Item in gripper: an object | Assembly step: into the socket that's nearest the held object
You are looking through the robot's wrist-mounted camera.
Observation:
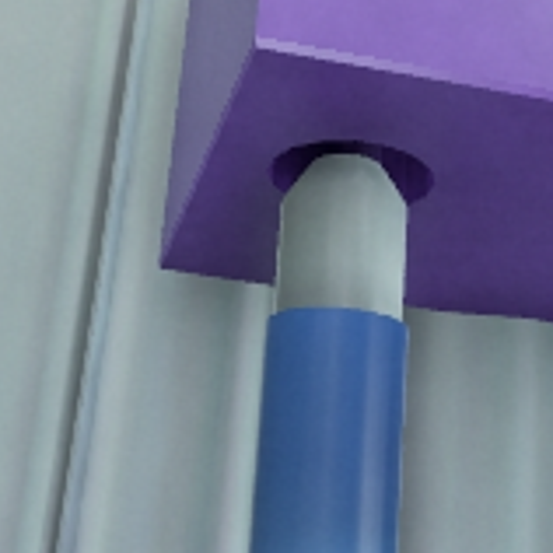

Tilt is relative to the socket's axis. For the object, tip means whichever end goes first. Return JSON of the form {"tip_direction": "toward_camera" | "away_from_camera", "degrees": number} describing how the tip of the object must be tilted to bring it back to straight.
{"tip_direction": "away_from_camera", "degrees": 5}
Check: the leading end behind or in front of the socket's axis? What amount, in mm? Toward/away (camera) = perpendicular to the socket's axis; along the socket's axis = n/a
in front, 6.4 mm
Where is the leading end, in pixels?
x=346, y=166
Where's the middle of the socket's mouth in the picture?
x=350, y=177
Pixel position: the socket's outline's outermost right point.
x=434, y=183
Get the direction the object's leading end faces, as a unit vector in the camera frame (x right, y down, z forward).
[0.06, -0.94, 0.34]
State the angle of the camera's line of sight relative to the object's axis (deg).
70°
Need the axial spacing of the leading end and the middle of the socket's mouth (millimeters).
2.1 mm
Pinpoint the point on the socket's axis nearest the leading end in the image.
x=349, y=202
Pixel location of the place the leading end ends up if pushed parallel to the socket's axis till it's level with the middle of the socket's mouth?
x=348, y=140
